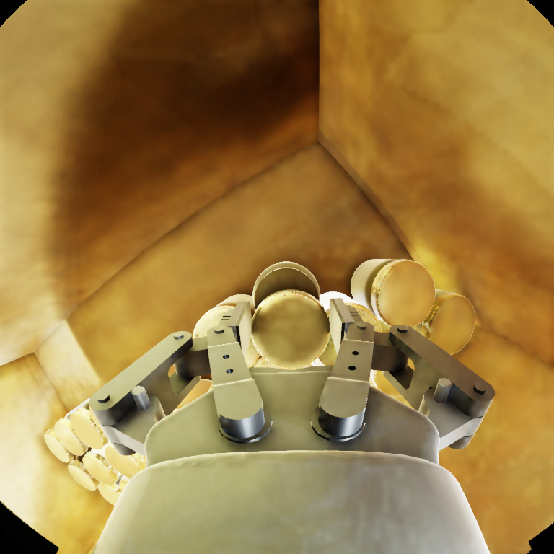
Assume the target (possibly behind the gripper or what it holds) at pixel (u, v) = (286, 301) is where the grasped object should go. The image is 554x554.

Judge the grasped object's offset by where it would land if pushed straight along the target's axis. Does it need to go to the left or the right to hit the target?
left
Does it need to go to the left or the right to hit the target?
left
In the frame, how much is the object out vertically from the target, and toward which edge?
17 mm, toward the bottom edge
